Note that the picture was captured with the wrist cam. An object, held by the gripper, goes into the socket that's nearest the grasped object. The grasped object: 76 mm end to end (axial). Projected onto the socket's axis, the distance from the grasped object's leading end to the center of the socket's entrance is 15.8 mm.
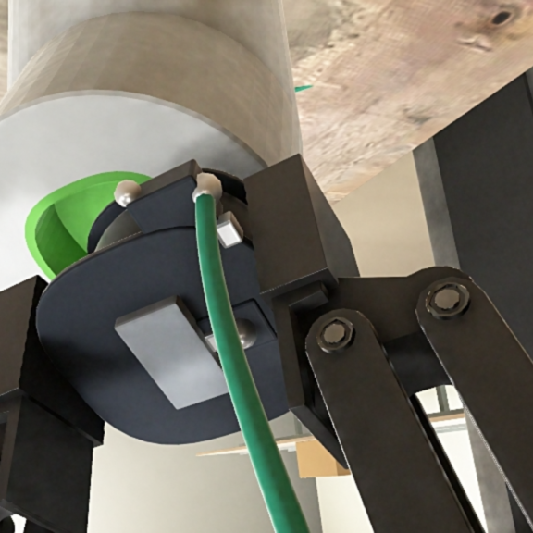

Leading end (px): (192, 261)
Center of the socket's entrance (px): (123, 254)
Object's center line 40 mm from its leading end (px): (161, 462)
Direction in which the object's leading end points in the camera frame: [0.09, -0.56, 0.82]
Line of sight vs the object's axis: 34 degrees
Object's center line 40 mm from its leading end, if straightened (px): (149, 489)
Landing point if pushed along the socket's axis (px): (203, 202)
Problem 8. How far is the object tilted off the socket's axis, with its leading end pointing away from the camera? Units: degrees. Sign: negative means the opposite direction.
+8
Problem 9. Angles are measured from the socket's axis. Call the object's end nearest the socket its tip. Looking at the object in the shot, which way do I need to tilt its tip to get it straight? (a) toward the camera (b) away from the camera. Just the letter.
a
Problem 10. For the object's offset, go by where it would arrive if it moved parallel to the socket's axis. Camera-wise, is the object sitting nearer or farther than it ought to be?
nearer
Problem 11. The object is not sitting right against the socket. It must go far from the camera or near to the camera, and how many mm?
Far from the camera, by 17 mm.
